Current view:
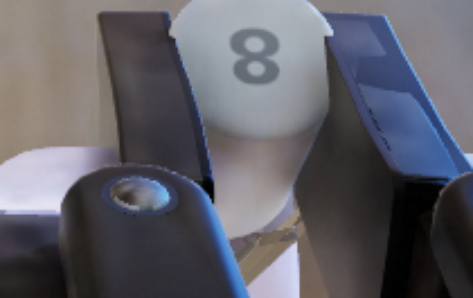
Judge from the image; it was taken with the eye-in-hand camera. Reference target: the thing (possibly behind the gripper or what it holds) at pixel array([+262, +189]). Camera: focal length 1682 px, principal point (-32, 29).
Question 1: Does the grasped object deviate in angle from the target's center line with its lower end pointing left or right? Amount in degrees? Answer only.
Right, 7.0°

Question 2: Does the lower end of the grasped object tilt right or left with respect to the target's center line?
Right

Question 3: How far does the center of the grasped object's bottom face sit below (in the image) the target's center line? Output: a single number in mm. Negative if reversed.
-0.6

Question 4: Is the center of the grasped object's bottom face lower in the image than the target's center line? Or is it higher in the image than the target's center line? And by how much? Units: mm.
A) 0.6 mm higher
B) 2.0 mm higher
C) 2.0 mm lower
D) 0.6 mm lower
A

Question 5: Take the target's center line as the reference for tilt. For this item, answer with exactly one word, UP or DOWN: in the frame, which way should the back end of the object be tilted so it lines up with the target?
DOWN

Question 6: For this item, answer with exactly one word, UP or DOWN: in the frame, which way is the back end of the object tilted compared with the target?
UP
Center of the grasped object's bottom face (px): (214, 163)
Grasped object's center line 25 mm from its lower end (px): (250, 67)
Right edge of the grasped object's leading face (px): (294, 163)
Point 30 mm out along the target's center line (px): (351, 96)
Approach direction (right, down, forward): [-0.13, 0.40, 0.91]

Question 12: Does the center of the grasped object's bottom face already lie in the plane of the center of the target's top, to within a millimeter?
No
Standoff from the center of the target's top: 6.5 mm
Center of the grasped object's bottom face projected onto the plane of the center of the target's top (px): (199, 182)
